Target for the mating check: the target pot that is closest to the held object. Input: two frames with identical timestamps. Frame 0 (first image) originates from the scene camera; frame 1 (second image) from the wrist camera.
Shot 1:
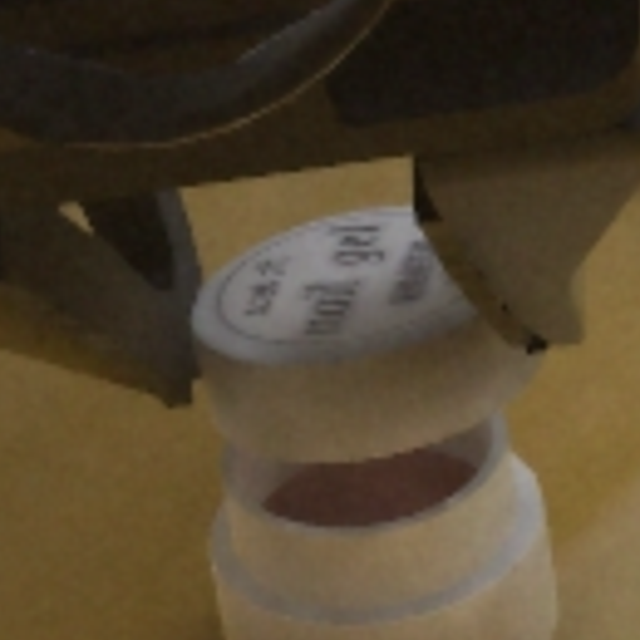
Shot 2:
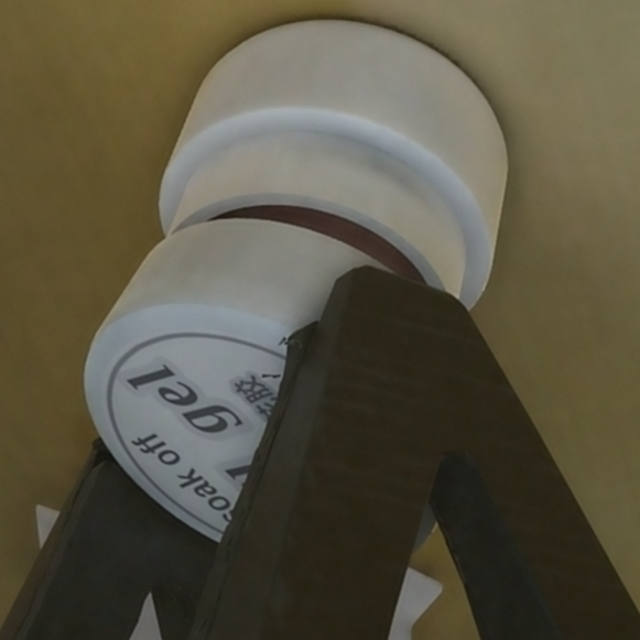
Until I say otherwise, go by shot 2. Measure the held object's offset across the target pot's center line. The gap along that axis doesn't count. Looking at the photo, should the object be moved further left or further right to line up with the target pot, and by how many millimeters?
Further left, 1.2 mm
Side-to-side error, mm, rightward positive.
1.2 mm
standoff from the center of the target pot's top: 8.3 mm
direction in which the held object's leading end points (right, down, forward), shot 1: [0.21, 0.86, 0.46]
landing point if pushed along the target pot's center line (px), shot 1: (387, 447)
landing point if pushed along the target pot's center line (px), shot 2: (318, 293)
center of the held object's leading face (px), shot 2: (300, 359)
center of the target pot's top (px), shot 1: (363, 448)
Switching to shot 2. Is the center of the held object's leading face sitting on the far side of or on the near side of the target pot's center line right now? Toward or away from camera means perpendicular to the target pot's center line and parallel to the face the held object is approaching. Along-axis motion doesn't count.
near side
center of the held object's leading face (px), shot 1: (377, 379)
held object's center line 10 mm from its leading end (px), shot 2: (258, 440)
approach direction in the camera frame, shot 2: [0.25, -0.65, 0.72]
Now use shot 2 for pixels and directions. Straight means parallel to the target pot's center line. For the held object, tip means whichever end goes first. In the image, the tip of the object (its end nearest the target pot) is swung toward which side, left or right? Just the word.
right
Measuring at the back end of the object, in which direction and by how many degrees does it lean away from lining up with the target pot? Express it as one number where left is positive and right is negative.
+9°
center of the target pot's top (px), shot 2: (302, 304)
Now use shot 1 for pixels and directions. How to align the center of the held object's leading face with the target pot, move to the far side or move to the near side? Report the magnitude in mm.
far side, 0.5 mm
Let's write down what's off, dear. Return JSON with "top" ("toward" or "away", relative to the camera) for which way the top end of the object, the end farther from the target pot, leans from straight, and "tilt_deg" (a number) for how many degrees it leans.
{"top": "away", "tilt_deg": 9}
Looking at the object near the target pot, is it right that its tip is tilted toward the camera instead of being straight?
Yes
